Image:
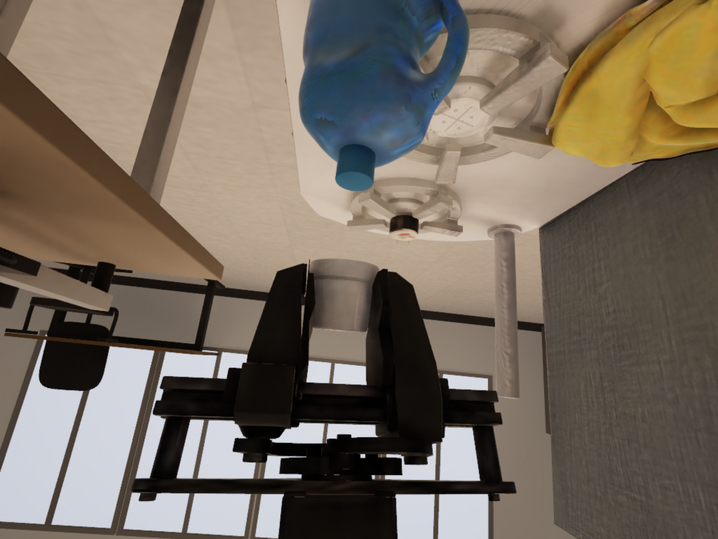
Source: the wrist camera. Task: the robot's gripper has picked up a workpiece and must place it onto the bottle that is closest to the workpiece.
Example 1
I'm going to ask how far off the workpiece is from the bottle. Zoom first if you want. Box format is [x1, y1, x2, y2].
[200, 150, 440, 390]
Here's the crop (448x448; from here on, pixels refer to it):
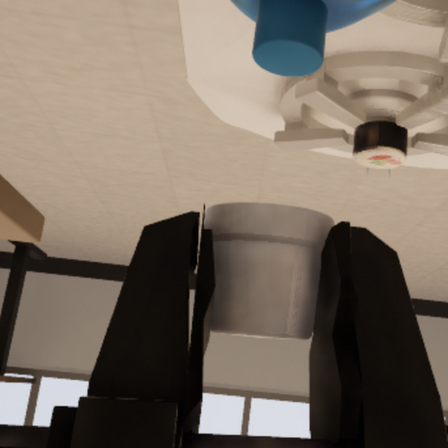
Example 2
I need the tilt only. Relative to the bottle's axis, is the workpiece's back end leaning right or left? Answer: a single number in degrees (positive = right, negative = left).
1
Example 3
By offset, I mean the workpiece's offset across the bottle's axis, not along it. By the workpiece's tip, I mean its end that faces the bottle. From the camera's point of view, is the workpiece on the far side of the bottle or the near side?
The near side
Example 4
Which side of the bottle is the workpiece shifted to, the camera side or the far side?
The camera side, 2 mm.
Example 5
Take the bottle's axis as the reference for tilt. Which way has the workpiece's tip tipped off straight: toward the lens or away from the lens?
Toward the lens, by 5°.
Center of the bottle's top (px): [287, 60]
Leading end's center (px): [270, 215]
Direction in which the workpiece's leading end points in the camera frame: [0.08, -0.98, 0.18]
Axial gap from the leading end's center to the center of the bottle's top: 3.5 cm
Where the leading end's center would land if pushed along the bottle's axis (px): [288, 55]
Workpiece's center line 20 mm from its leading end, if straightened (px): [259, 316]
